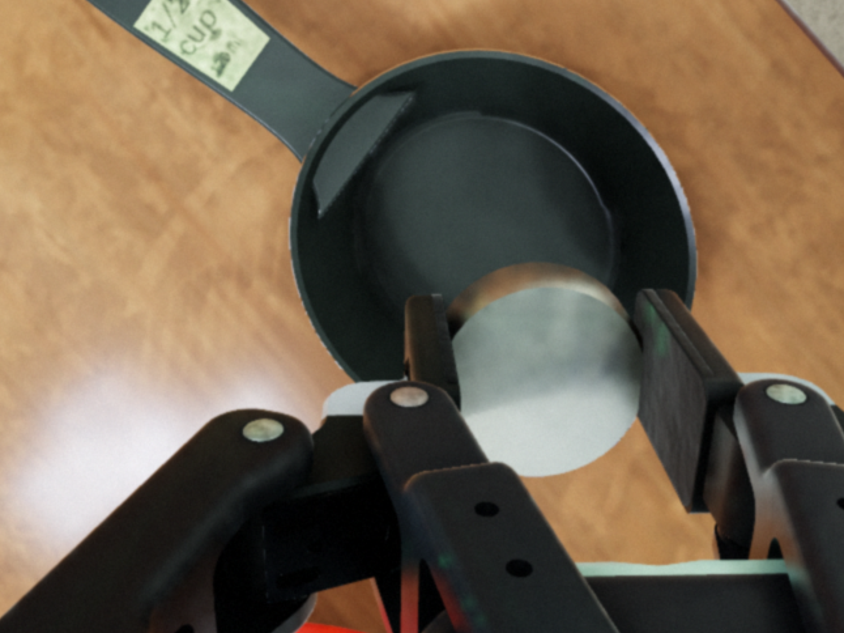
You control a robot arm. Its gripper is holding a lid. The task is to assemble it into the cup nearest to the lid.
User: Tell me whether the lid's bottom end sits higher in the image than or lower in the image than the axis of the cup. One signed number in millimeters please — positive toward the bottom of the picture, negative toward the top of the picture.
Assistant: +17
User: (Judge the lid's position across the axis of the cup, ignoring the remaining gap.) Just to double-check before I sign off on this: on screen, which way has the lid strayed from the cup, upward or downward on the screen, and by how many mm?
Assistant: Downward, 17 mm
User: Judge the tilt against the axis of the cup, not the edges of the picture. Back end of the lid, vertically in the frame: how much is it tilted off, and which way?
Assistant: 11°, down
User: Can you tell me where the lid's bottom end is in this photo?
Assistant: [532, 360]
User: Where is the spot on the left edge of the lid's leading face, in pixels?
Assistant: [429, 362]
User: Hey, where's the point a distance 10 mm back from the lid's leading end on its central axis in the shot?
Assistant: [541, 384]
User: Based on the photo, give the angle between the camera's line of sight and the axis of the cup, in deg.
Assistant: 6°
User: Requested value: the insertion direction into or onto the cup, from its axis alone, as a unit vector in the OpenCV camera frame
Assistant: [0.04, -0.14, 0.99]
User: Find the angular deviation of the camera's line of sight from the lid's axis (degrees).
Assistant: 26°
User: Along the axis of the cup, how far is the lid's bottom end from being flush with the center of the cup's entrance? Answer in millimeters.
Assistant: Hard to tell from nearly end-on: probably 20 to 41 mm. A look from the side would help.
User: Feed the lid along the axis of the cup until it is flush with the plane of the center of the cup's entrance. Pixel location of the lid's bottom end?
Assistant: [521, 329]
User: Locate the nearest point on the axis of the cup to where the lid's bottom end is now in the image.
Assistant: [499, 270]
